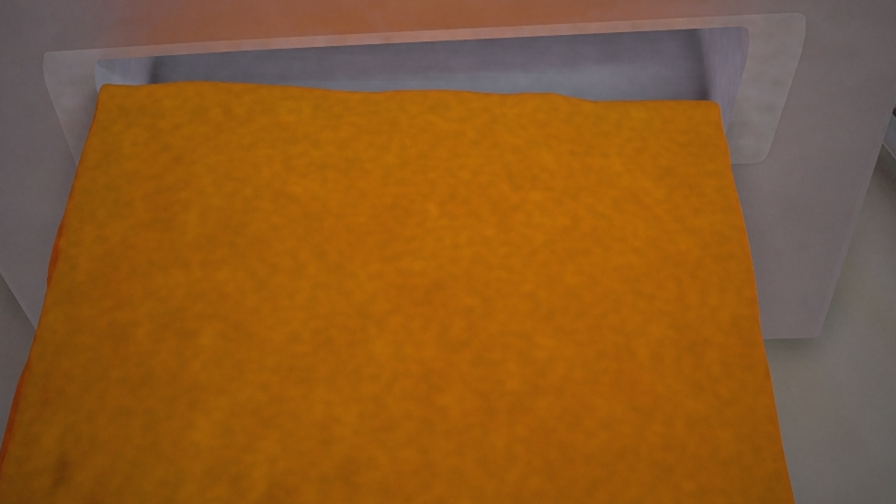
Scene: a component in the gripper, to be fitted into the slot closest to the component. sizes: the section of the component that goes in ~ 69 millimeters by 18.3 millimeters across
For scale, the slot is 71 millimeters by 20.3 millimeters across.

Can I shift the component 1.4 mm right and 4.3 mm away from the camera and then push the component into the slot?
Not yet. That move goes the wrong way. Roll the component 7° counterclockwise, as seen from its tail end. Move the component 1.4 mm right and 4.3 mm toward the camera. Then slide it straight in.

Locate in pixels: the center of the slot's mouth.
[415, 107]

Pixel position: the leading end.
[401, 139]

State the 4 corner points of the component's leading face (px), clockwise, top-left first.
[85, 69], [718, 96], [684, 201], [114, 178]

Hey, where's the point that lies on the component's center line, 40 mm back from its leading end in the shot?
[383, 467]

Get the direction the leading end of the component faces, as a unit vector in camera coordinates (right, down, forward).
[0.02, -0.77, 0.64]

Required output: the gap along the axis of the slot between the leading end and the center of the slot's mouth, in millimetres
1.0 mm

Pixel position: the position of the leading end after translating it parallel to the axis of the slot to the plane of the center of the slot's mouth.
[401, 132]

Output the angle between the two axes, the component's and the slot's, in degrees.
0°
